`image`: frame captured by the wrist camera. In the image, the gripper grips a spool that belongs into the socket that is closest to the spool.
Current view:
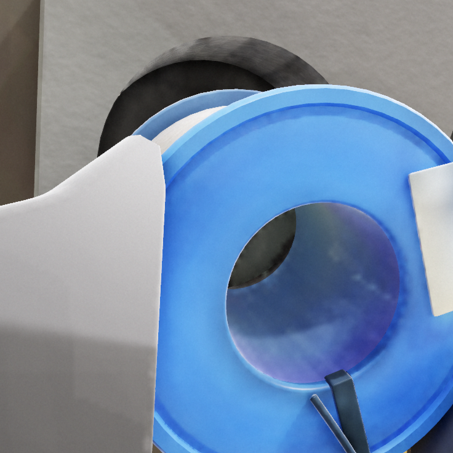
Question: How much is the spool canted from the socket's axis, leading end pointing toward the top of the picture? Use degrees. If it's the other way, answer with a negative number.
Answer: 9
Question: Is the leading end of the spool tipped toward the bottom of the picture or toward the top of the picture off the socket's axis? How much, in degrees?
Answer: up, 9 degrees
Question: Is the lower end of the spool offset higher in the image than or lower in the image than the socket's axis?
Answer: lower
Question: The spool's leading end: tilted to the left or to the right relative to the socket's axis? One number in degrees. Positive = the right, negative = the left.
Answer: 1
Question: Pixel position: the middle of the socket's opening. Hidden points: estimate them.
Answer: [238, 171]
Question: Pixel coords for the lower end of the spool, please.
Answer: [235, 226]
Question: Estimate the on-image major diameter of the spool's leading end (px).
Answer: 274 px
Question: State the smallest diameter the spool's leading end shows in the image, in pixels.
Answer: 259 px
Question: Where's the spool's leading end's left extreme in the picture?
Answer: [92, 228]
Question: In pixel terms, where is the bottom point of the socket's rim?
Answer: [238, 308]
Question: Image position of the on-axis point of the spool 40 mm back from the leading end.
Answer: [316, 294]
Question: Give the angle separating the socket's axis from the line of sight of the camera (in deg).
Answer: 16 degrees
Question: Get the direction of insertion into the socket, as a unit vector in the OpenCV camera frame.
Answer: [-0.35, 0.01, 0.94]
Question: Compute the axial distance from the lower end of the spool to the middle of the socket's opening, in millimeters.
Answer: 12.1 mm
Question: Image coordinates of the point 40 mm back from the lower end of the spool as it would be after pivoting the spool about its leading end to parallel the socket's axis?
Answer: [324, 241]
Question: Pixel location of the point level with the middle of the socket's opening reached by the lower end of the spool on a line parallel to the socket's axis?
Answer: [218, 223]
